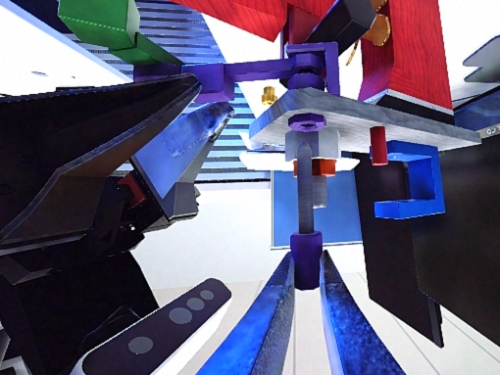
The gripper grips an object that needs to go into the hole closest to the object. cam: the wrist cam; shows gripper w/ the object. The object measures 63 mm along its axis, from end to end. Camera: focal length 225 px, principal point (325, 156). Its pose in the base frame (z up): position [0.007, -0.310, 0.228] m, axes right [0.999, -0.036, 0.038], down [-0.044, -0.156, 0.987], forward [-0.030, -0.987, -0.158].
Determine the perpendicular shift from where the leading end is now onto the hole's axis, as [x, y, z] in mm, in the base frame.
[1.7, -4.8, 0.0]
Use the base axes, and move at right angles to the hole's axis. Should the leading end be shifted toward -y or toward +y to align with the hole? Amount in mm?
-y, 4.8 mm
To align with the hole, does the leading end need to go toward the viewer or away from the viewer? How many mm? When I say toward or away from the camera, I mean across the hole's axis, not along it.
Away, 4.6 mm
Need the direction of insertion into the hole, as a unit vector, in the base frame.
[0.00, 0.00, -1.00]
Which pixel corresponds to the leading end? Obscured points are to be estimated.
(303, 142)
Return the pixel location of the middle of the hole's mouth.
(307, 126)
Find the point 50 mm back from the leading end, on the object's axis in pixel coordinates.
(307, 252)
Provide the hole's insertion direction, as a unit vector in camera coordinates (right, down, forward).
[-0.04, -0.99, 0.16]
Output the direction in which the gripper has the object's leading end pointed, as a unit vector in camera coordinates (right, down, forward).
[-0.05, -0.99, 0.15]
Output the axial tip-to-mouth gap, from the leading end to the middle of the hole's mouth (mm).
9.3 mm
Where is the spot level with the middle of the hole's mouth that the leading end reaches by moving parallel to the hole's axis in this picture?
(303, 124)
